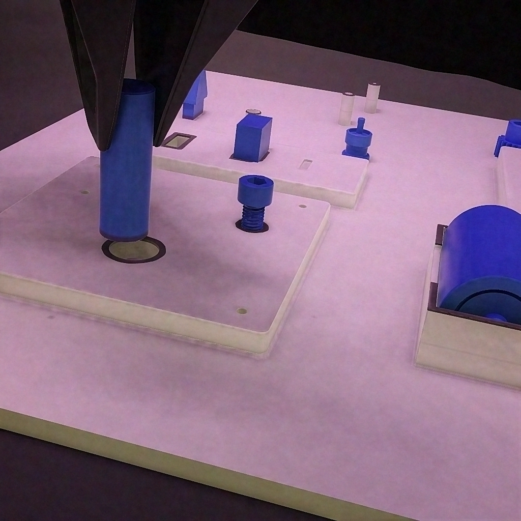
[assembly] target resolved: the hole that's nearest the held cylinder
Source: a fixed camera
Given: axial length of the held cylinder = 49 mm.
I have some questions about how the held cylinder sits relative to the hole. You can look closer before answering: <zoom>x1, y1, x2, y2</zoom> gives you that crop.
<zoom>20, 70, 270, 320</zoom>
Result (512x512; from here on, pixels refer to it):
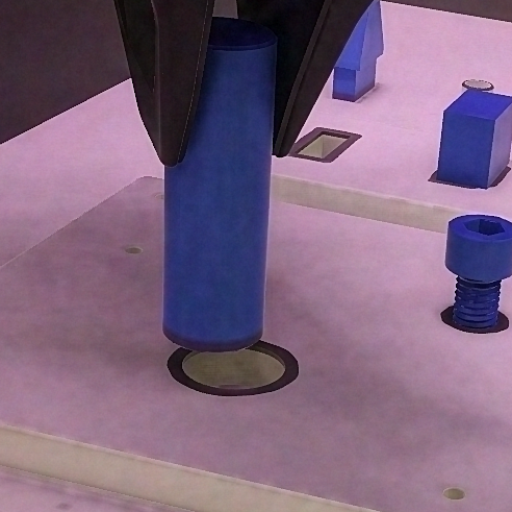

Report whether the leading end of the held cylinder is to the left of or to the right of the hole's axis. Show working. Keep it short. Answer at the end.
Bottom at (213, 331), hole at (234, 365)
Gap along the axis ≈ 8.4 mm
Pushed straight in, it lands at (212, 377)
Its miss has a component of 21.5 px left
Scale that way ≈ 6.11 px/mm
Offset = 21.5 / 6.11 = 3.5 mm
=> left

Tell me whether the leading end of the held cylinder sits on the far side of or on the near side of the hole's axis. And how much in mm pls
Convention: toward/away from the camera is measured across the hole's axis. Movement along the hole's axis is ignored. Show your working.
Bottom at (213, 331), hole at (234, 365)
Gap along the axis ≈ 8.4 mm
Pushed straight in, it lands at (212, 377)
Its miss has a component of 12.6 px to the near side
Scale that way ≈ 2.73 px/mm
Offset = 12.6 / 2.73 = 4.6 mm
=> 4.6 mm to the near side

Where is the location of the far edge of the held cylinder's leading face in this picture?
(213, 309)

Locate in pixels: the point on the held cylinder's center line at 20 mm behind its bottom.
(216, 217)

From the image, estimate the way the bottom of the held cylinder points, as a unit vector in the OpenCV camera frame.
[-0.12, 0.87, 0.47]

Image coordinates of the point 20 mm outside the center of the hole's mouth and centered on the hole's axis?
(237, 255)

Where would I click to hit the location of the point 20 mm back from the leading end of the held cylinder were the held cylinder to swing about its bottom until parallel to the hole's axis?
(215, 216)

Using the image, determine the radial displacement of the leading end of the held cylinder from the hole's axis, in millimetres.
5.8
